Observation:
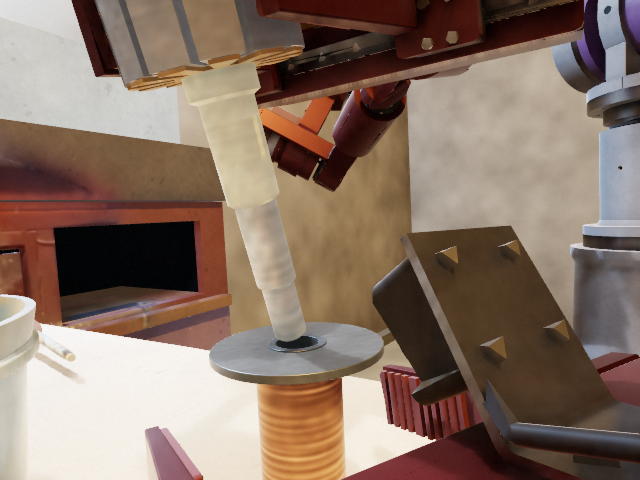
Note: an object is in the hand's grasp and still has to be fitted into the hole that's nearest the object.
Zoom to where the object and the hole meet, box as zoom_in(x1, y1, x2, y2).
zoom_in(220, 220, 380, 380)
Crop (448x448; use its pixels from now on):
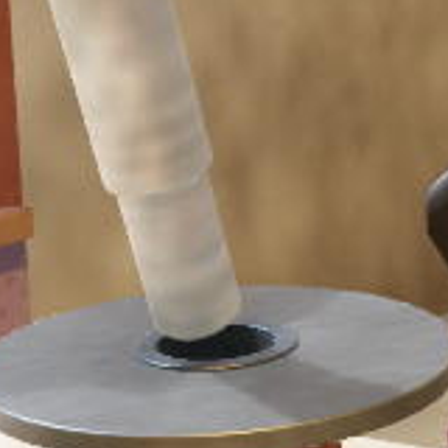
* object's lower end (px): (200, 319)
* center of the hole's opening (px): (216, 341)
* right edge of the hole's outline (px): (276, 337)
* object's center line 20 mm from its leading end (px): (156, 161)
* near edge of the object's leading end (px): (203, 343)
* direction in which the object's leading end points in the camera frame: [0.22, 0.92, 0.33]
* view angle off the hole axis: 74°
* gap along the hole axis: 3.4 mm
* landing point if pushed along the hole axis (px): (201, 349)

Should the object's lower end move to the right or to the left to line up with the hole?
right

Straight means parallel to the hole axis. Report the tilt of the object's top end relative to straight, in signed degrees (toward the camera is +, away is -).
+15°

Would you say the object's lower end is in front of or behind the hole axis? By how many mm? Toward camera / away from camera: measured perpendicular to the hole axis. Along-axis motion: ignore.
2.6 mm in front

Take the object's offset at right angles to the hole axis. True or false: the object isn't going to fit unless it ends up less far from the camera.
False

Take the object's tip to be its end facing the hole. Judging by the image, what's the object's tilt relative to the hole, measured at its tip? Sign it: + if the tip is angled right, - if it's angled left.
11°

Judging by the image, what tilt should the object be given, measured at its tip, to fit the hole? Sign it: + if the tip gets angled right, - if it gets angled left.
-11°
